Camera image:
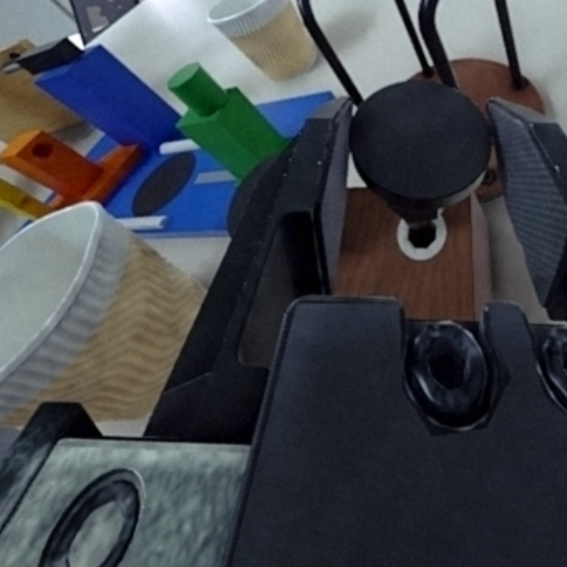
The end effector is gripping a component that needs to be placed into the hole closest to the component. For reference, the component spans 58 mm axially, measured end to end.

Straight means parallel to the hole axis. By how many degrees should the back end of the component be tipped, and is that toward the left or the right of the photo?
19°, toward the left.
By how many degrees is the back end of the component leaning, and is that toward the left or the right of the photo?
19°, toward the right.
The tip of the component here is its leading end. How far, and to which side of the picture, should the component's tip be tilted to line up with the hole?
19° to the right
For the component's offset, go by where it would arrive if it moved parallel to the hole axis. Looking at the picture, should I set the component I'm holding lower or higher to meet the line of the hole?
lower
